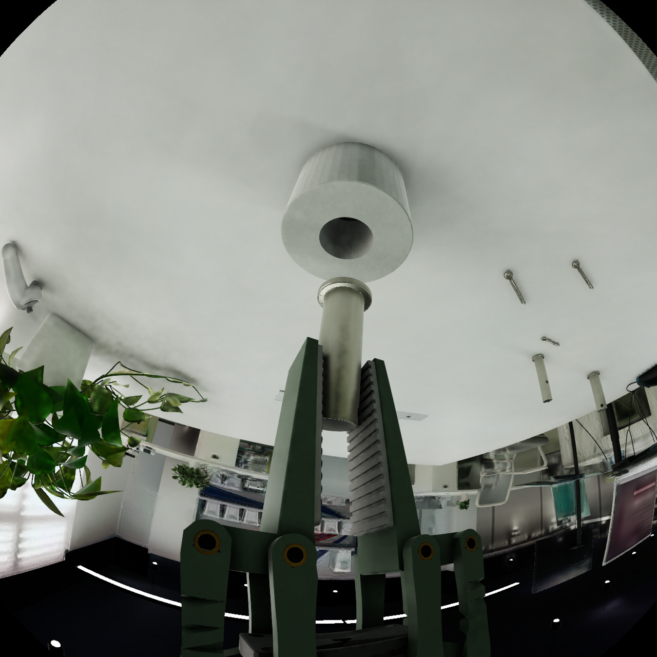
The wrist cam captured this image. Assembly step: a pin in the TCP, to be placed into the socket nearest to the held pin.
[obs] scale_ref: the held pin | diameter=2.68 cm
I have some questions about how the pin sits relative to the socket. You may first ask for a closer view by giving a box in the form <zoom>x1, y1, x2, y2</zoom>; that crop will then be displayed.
<zoom>150, 140, 520, 510</zoom>
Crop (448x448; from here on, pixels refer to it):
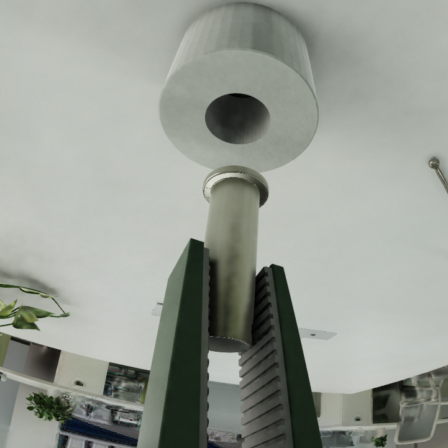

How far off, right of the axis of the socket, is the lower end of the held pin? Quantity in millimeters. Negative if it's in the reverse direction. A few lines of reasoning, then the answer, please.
Leading end at [236, 187], socket at [237, 120]
Gap along the axis ≈ 29.7 mm
Pushed straight in, it lands at [240, 139]
Its miss has a component of 4.6 px right
Scale that way ≈ 2.21 px/mm
Offset = 4.6 / 2.21 = 2.1 mm
Answer: 2.1

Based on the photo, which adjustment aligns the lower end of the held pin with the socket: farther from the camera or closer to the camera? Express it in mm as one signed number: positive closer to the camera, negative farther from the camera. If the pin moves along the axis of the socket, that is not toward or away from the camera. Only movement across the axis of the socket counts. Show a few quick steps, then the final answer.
Leading end at [236, 187], socket at [237, 120]
Gap along the axis ≈ 29.7 mm
Pushed straight in, it lands at [240, 139]
Its miss has a component of 18.8 px farther from the camera
Scale that way ≈ 1.67 px/mm
Offset = 18.8 / 1.67 = 11.3 mm
Answer: 11.3

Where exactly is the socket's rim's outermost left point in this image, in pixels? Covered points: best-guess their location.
[204, 117]

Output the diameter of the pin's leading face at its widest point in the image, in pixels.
65 px

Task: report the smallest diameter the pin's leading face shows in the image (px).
43 px

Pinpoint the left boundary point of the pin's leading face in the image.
[203, 184]

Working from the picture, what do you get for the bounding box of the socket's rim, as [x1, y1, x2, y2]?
[205, 93, 270, 144]

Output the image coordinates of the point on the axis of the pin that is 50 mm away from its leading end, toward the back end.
[224, 302]

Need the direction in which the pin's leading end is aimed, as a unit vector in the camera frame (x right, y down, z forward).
[0.10, -0.82, 0.56]

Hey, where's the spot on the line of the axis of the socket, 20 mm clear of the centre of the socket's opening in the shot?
[234, 150]

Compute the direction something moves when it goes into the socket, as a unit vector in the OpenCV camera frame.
[0.11, -0.82, 0.56]

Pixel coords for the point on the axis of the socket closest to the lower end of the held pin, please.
[232, 168]

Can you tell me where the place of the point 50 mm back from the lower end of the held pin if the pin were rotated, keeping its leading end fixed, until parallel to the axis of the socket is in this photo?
[224, 302]

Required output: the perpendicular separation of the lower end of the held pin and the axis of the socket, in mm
11.5 mm
